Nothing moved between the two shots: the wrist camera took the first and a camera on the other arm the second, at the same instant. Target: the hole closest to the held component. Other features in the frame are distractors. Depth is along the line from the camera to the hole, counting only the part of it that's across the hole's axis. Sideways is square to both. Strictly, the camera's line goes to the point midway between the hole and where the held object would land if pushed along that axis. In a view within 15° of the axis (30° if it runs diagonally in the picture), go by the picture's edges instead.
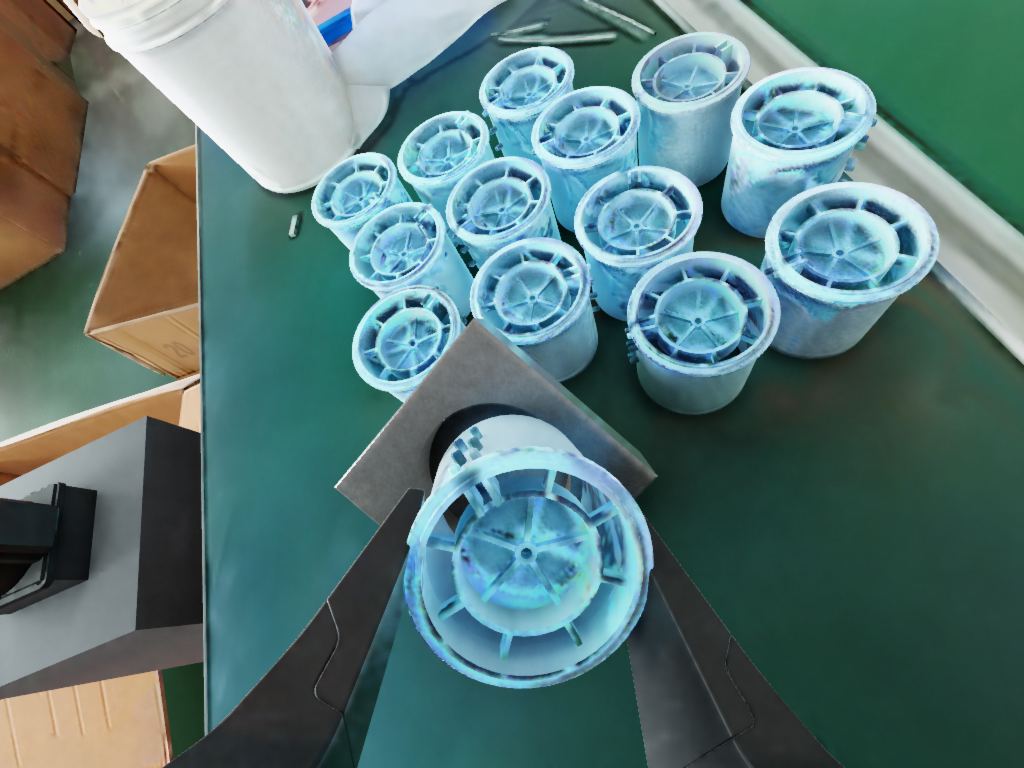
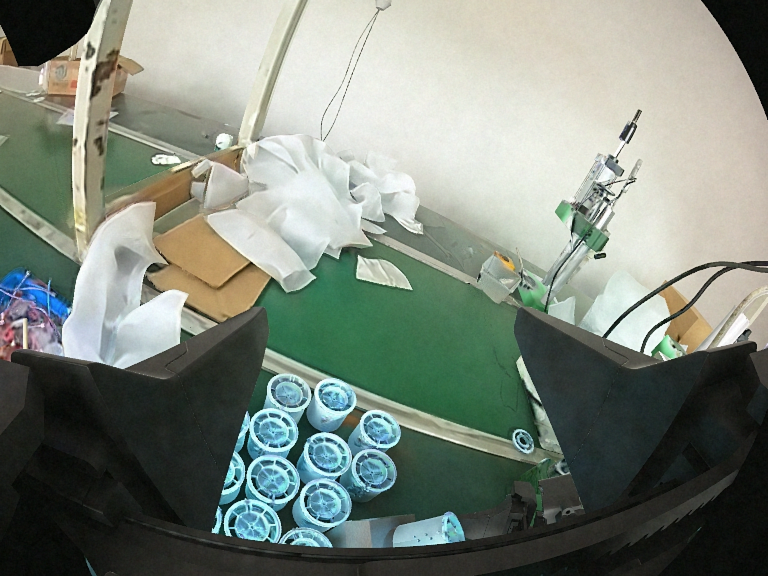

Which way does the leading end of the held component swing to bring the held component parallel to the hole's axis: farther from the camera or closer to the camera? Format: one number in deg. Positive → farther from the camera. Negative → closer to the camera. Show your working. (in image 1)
Leading end at [511, 489]
50 mm back along its center line: [528, 563]
If it were straight, that would be at [493, 566]
The difference has a component of 12.0 px closer to the camera
At about 4.14 px/mm, that's 12.0 / 4.14 = 2.9 mm
Its tail end leans asin(2.9 / 50) = 3° that way, so its leading end points farther from the camera
Answer: -3

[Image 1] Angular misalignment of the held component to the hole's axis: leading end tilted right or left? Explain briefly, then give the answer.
Leading end at [511, 489]
50 mm back along its center line: [528, 563]
If it were straight, that would be at [493, 566]
The difference has a component of 33.0 px right
At about 4.43 px/mm, that's 33.0 / 4.43 = 7.4 mm
Its tail end leans asin(7.4 / 50) = 9° that way, so its leading end points left
Answer: left
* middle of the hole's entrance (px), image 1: [492, 479]
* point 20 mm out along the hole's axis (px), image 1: [484, 501]
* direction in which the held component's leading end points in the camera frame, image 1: [-0.08, -0.11, 0.99]
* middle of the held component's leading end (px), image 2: [405, 547]
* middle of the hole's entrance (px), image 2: [398, 551]
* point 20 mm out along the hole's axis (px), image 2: [415, 551]
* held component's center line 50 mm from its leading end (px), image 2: [451, 538]
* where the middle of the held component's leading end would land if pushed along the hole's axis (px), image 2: [401, 547]
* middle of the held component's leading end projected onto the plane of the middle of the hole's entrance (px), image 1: [512, 484]

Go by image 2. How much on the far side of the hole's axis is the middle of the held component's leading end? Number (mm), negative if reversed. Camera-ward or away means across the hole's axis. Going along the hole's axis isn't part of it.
5.7

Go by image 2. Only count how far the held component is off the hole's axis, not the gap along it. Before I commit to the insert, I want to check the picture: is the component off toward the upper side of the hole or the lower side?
It's off toward the upper side in the picture.

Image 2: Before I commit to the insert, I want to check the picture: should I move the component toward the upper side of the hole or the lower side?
Move it toward the lower side in the picture.

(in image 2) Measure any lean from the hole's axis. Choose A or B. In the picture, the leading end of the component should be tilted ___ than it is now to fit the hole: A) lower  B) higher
B

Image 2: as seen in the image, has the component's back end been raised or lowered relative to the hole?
it's been raised.

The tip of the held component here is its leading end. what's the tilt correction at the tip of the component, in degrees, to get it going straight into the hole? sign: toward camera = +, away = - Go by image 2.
-5°

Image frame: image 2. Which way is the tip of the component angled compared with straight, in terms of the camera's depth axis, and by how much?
Toward the camera, 5°
